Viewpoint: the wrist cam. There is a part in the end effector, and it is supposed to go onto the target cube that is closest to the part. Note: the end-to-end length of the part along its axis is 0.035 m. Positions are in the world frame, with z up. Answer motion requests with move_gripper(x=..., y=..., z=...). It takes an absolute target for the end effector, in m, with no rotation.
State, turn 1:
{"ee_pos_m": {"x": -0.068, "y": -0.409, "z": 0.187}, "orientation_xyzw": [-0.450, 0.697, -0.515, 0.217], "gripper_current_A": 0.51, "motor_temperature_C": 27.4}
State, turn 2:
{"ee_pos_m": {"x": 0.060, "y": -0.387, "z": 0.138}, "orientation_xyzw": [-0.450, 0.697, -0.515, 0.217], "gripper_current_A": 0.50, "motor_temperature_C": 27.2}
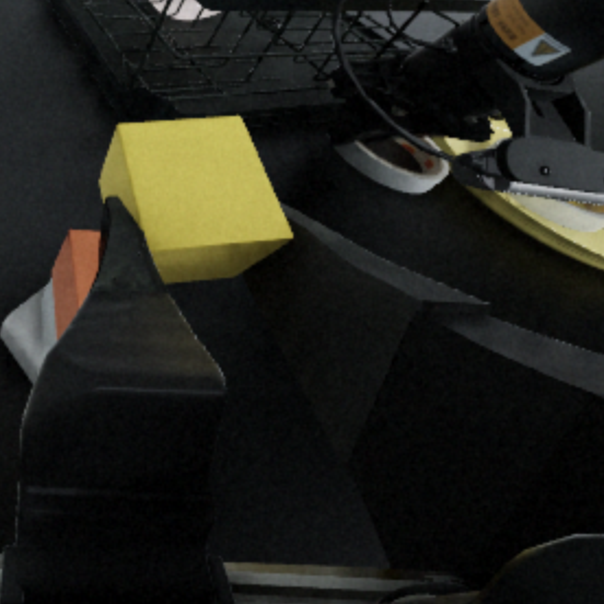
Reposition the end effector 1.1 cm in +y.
move_gripper(x=0.060, y=-0.376, z=0.138)
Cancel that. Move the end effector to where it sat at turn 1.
move_gripper(x=-0.068, y=-0.409, z=0.187)
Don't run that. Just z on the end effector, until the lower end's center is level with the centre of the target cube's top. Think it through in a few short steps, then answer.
Now at {"x": 0.060, "y": -0.387, "z": 0.138}
Move by {"x": 0.000, "y": 0.000, "z": -0.036}
x: 0.060 + 0.000 = 0.060
y: -0.387 + 0.000 = -0.387
z: 0.138 - 0.036 = 0.102
Answer: move_gripper(x=0.060, y=-0.387, z=0.102)
